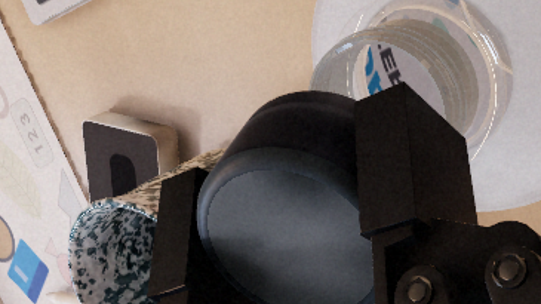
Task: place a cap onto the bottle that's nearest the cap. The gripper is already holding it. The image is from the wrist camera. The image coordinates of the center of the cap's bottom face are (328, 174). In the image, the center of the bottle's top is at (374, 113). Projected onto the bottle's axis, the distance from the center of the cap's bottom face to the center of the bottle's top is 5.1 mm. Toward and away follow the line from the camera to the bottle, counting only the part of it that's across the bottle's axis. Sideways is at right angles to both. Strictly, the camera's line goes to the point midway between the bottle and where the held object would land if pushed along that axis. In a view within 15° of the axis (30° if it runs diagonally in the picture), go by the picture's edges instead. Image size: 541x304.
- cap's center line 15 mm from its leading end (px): (297, 233)
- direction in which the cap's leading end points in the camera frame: [0.30, -0.49, 0.82]
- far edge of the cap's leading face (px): (269, 217)
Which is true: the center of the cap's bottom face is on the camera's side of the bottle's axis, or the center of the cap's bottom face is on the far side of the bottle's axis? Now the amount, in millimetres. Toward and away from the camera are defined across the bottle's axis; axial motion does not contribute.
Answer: far side, 10.6 mm
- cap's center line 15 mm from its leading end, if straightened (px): (278, 213)
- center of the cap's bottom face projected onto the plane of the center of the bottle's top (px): (342, 163)
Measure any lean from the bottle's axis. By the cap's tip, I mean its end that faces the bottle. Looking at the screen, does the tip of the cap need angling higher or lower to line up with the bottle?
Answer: Lower
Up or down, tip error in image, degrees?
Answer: Up 15°
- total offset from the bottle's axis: 11.2 mm
